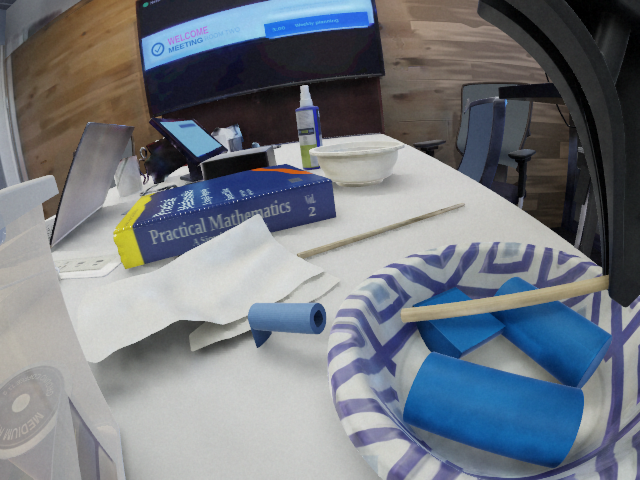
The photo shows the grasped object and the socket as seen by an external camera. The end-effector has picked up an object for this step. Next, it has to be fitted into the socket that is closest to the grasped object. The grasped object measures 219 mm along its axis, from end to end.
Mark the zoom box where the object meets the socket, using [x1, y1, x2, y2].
[260, 210, 460, 410]
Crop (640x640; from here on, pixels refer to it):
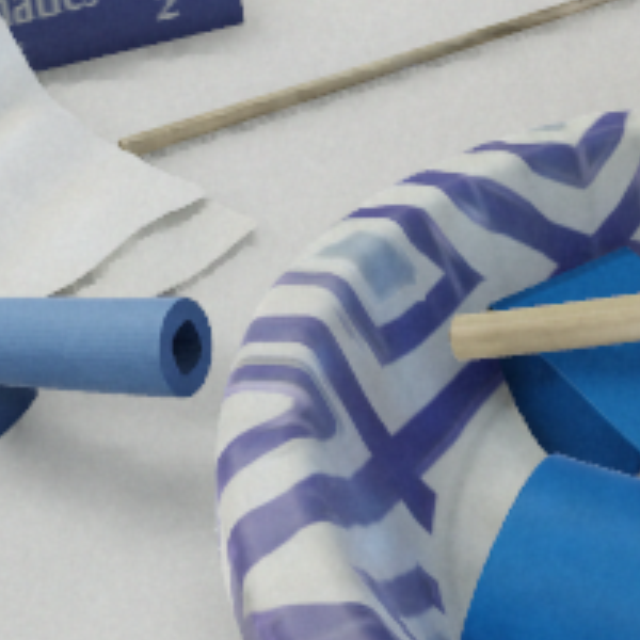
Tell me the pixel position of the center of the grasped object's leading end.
[455, 338]
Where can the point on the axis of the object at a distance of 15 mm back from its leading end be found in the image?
[567, 326]
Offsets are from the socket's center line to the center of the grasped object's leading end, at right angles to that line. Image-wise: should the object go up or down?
Down
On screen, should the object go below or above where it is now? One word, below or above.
below
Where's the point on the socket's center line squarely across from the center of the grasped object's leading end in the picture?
[450, 347]
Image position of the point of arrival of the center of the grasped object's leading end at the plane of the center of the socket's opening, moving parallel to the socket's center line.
[195, 339]
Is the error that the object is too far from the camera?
Yes
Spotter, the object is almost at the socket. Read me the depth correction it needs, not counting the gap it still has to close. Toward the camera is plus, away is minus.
+2.2 mm
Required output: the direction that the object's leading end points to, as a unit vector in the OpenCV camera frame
[-0.83, 0.19, 0.52]
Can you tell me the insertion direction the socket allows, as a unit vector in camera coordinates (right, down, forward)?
[-0.85, 0.12, 0.52]
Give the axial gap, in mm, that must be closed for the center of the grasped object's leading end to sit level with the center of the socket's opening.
39.6 mm
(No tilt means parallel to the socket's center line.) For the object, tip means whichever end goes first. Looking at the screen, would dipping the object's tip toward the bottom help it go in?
No
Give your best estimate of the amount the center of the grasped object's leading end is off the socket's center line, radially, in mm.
2.5 mm
